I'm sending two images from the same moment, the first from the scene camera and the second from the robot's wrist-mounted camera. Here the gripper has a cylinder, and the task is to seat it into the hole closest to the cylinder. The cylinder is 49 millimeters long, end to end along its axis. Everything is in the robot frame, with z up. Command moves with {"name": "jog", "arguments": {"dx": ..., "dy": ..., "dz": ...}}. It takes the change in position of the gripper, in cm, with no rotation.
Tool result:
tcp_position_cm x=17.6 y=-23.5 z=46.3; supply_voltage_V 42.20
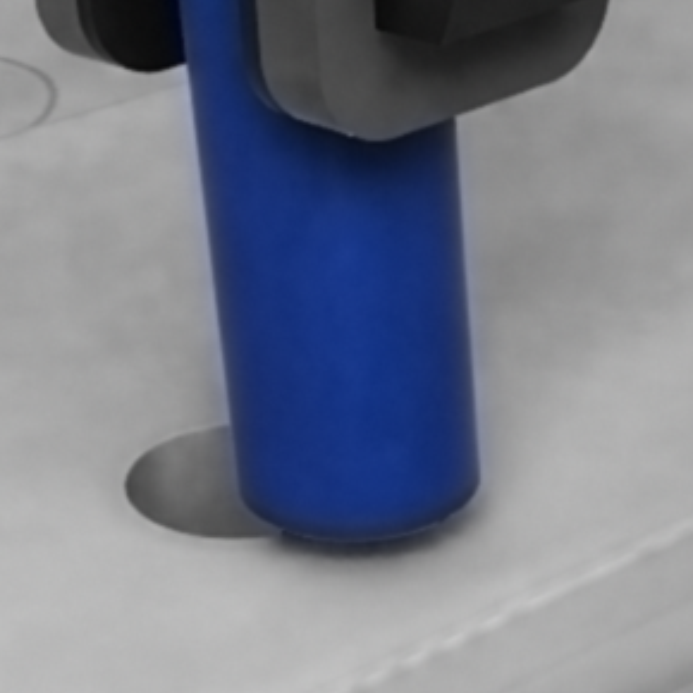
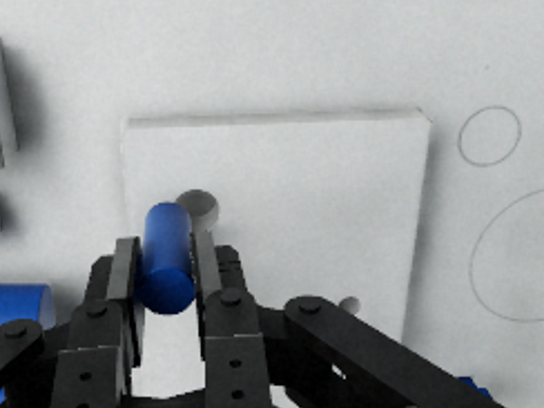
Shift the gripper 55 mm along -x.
{"name": "jog", "arguments": {"dx": -5.5, "dy": 0.0, "dz": 0.0}}
